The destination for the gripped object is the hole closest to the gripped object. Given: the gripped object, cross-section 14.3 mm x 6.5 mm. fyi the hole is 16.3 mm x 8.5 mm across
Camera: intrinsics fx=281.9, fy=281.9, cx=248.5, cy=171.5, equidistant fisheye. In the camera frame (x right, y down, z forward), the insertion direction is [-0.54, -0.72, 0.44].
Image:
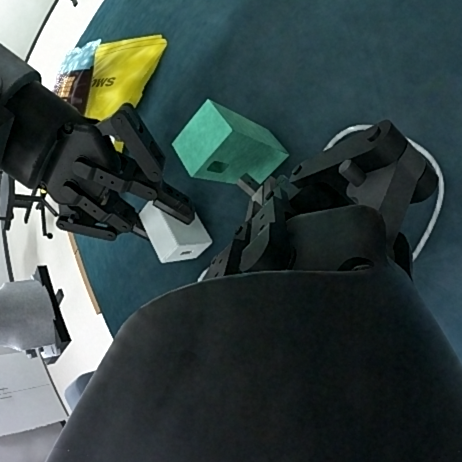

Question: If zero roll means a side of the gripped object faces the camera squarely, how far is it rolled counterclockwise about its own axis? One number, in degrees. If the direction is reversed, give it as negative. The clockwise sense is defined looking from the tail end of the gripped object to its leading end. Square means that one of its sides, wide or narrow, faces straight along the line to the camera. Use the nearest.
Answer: 25
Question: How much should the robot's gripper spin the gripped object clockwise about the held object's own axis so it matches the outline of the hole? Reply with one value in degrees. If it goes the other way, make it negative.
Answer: 6
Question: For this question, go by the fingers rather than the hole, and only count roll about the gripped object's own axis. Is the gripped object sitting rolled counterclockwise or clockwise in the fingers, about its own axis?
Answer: Counterclockwise
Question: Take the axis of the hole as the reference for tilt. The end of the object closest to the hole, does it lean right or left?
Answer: It leans left.
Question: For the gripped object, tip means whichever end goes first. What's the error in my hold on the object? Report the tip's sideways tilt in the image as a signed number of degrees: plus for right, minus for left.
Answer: -14°
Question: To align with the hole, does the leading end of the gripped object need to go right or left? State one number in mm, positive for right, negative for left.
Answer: -7.6
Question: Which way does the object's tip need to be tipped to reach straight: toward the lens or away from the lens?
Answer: Away from the lens, by 22°.
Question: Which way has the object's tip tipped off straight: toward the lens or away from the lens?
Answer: Toward the lens, by 22°.
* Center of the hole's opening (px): [218, 167]
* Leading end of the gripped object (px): [241, 177]
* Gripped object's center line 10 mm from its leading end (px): [254, 189]
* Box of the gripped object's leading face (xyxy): [235, 172, 246, 183]
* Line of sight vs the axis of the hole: 59 degrees
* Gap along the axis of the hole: 14.8 mm
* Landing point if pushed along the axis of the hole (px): [228, 159]
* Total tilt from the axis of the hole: 26 degrees
